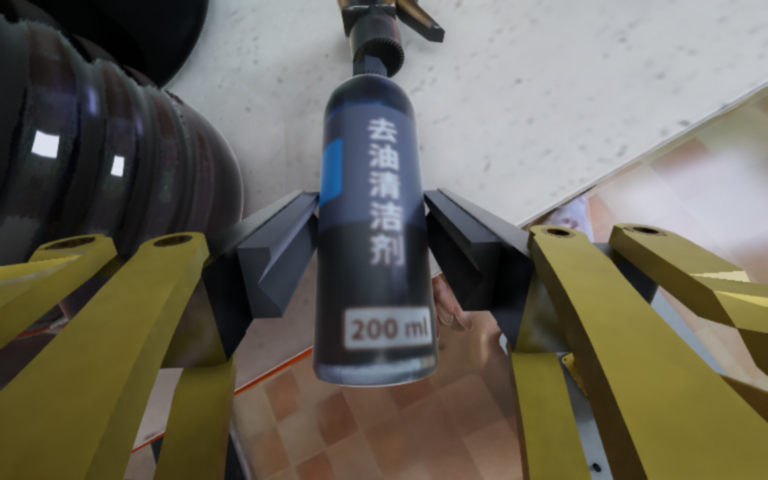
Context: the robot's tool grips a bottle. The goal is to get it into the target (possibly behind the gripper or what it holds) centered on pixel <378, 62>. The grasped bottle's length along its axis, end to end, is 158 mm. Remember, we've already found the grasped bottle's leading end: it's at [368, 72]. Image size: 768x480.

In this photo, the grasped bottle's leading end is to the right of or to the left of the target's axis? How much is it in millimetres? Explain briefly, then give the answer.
Leading end at [368, 72], target at [378, 62]
Gap along the axis ≈ 3.2 mm
Pushed straight in, it lands at [368, 67]
Its miss has a component of 11.4 px to the left
Scale that way ≈ 1.74 px/mm
Offset = 11.4 / 1.74 = 6.6 mm
Final answer: 6.6 mm left
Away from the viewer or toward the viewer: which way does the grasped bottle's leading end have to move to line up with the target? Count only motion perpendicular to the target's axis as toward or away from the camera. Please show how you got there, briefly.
Leading end at [368, 72], target at [378, 62]
Gap along the axis ≈ 3.2 mm
Pushed straight in, it lands at [368, 67]
Its miss has a component of 3.4 px away from the viewer
Scale that way ≈ 1.43 px/mm
Offset = 3.4 / 1.43 = 2.4 mm
Final answer: toward
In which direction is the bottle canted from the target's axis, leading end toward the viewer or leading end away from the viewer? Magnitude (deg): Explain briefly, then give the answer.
If it were straight, the bottle would be seen about 48° from end-on
It's seen about 39° from end-on
Its back end leans 48 - 39 = 9° toward the viewer, so its leading end points away from the viewer
Final answer: 9° away
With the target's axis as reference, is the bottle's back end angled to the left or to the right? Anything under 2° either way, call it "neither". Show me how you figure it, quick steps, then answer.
Leading end at [368, 72]
50 mm back along its center line: [370, 144]
If it were straight, that would be at [380, 151]
The difference has a component of 8.6 px to the left
At about 1.87 px/mm, that's 8.6 / 1.87 = 4.6 mm
Its back end leans asin(4.6 / 50) = 5° that way, so its leading end points to the right
Final answer: left
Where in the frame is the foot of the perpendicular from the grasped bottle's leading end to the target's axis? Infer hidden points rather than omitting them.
[379, 67]
